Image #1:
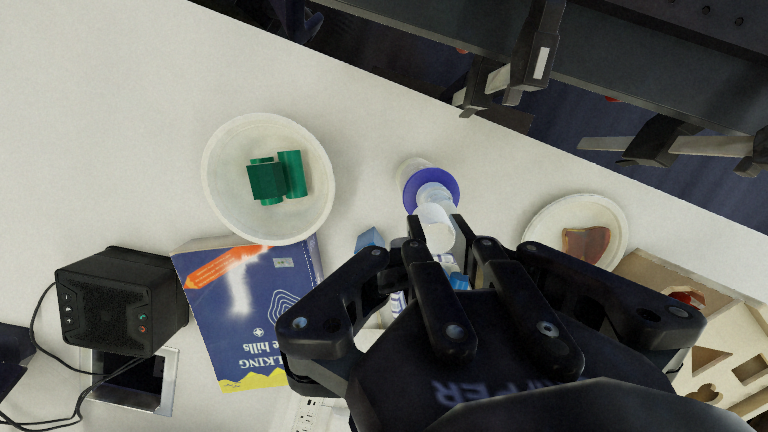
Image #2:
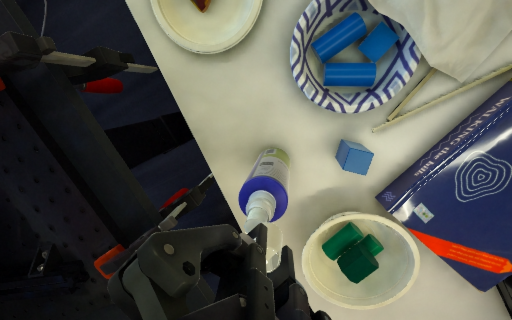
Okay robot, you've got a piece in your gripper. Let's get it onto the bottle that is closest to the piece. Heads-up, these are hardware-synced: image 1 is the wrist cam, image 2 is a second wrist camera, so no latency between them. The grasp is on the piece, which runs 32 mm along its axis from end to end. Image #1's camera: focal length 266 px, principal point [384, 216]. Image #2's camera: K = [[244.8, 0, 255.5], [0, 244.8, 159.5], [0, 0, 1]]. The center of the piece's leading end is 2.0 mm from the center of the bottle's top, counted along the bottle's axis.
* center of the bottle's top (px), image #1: [444, 212]
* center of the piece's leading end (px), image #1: [428, 219]
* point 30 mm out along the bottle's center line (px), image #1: [455, 226]
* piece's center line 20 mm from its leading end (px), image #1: [434, 230]
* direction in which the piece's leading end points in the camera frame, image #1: [-0.02, -0.35, 0.94]
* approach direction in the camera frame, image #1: [0.00, -0.28, 0.96]
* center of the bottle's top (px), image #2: [254, 228]
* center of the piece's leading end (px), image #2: [267, 236]
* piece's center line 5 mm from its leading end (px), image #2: [267, 239]
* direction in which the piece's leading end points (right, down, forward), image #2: [0.11, -0.22, 0.97]
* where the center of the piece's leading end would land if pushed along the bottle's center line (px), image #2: [267, 234]
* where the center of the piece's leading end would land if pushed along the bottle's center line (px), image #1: [428, 218]

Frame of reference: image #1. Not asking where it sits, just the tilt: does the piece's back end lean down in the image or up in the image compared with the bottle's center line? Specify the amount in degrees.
4 deg down

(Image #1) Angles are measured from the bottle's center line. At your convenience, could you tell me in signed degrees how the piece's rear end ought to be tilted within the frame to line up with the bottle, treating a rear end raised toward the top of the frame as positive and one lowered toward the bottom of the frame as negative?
+4°

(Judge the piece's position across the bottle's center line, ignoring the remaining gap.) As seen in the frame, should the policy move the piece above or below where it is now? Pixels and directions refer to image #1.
Above

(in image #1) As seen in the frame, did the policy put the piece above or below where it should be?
Below

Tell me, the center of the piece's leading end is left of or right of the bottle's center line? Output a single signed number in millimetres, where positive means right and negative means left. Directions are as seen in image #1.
-11

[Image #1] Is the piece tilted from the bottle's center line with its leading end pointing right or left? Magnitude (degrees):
1 deg left

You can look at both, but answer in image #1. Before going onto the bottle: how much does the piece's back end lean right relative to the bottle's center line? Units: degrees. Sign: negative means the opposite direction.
1
